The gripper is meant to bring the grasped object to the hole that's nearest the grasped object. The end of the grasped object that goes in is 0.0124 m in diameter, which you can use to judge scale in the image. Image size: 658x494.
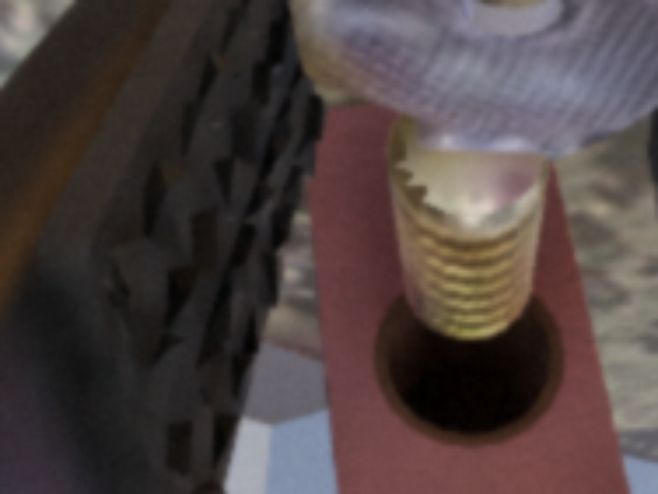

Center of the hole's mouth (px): (469, 355)
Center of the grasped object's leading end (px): (467, 284)
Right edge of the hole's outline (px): (553, 359)
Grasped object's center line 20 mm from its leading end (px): (468, 197)
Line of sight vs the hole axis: 20°
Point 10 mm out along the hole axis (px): (472, 316)
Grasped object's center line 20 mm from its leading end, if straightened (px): (473, 184)
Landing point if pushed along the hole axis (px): (467, 295)
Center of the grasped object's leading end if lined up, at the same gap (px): (469, 345)

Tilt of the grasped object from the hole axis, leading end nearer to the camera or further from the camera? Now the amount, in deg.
3° further

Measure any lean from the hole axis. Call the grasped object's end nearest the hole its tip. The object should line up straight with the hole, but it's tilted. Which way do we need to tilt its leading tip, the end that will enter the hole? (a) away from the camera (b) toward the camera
b

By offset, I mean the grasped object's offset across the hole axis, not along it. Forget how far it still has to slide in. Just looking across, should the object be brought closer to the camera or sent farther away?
closer

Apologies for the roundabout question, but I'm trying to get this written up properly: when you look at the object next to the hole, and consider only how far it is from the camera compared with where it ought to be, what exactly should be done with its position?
Move it closer to the camera
